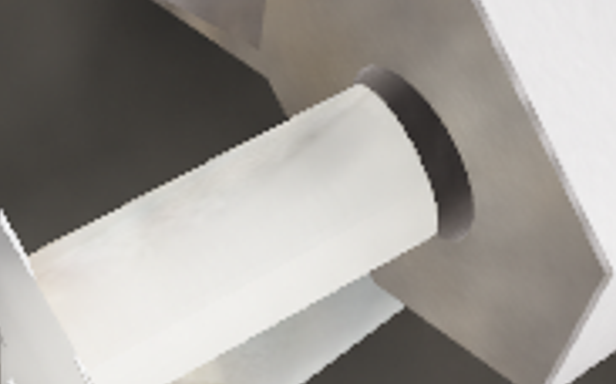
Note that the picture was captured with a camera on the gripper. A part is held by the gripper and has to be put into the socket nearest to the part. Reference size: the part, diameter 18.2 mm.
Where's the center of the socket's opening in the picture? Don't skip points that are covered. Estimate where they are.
[411, 154]

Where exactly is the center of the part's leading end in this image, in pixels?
[395, 160]

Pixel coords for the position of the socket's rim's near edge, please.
[449, 132]

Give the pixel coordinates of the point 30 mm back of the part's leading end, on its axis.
[148, 292]

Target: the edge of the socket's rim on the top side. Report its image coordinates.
[361, 69]

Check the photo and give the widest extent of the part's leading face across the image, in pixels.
169 px

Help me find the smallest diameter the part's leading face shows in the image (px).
42 px

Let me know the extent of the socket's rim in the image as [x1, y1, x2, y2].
[352, 65, 473, 240]

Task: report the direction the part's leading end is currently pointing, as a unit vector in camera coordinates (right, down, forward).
[0.84, -0.47, 0.27]

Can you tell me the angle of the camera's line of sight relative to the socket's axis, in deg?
65°

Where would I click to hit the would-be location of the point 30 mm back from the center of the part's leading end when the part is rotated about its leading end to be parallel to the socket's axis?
[161, 297]

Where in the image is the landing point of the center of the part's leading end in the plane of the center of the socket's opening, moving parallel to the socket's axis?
[407, 153]

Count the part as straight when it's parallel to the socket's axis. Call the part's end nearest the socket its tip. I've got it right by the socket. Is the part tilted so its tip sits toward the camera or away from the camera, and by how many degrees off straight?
Tip toward the camera, 10°

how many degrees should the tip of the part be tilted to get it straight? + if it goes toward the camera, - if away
-10°

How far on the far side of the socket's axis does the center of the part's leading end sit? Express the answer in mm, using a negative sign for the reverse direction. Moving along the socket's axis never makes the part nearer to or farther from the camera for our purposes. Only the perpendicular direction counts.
0.8

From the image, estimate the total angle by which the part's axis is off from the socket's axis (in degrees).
10°
